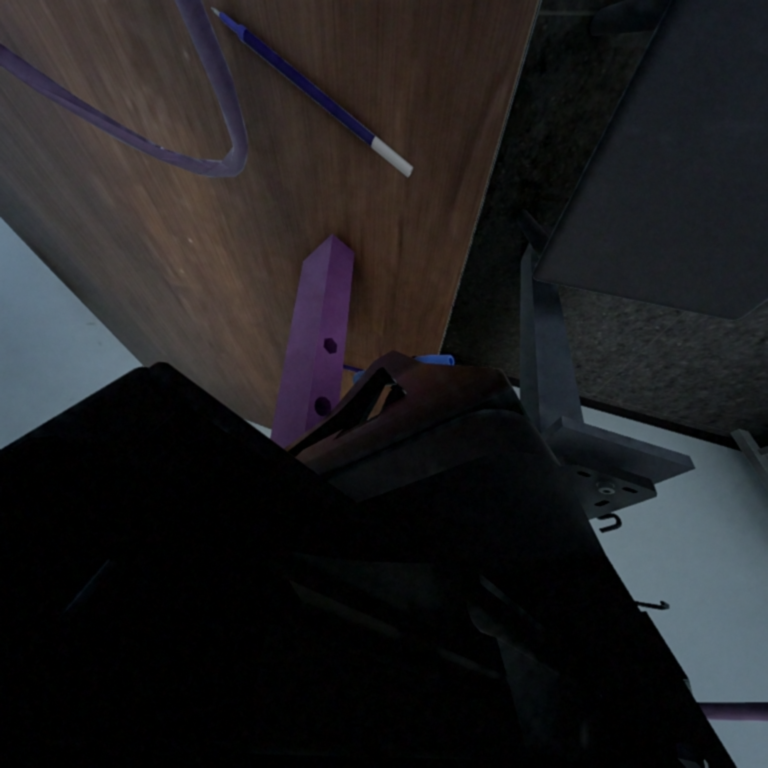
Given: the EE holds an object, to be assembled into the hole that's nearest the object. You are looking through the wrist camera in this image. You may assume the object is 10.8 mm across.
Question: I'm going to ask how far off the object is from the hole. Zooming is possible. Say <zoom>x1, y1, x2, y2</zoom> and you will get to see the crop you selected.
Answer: <zoom>290, 320, 390, 420</zoom>
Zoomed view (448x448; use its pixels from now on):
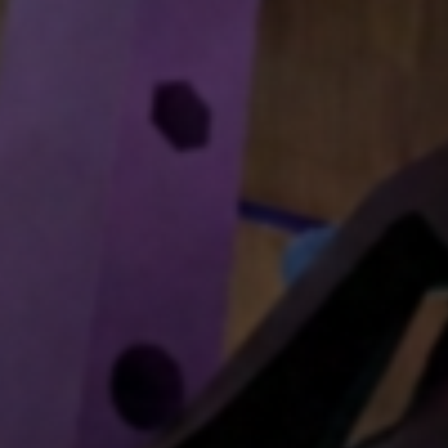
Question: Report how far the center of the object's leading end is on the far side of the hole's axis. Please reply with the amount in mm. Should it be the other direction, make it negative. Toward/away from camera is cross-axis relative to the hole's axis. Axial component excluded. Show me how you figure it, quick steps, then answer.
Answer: Leading end at (310, 271), hole at (148, 387)
Gap along the axis ≈ 30.4 mm
Pushed straight in, it lands at (154, 319)
Its miss has a component of 23.9 px away from the camera
Scale that way ≈ 6.28 px/mm
Offset = 23.9 / 6.28 = 3.8 mm
Answer: 3.8
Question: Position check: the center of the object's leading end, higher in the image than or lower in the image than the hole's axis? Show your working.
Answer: Leading end at (310, 271), hole at (148, 387)
Gap along the axis ≈ 30.4 mm
Pushed straight in, it lands at (154, 319)
Its miss has a component of 64.3 px up in the image
Scale that way ≈ 7.59 px/mm
Offset = 64.3 / 7.59 = 8.5 mm
Answer: Higher
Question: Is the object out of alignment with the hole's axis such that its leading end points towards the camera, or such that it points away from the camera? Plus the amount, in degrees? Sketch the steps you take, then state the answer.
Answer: If it were straight, the object would be seen about 45° from end-on
It's seen about 39° from end-on
Its back end leans 45 - 39 = 6° towards the camera, so its leading end points away from the camera
Answer: Away, 6°
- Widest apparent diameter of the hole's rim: 90 px
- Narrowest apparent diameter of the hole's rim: 75 px
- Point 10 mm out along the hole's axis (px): (195, 375)
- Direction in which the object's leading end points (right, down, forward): [-0.69, 0.12, 0.71]
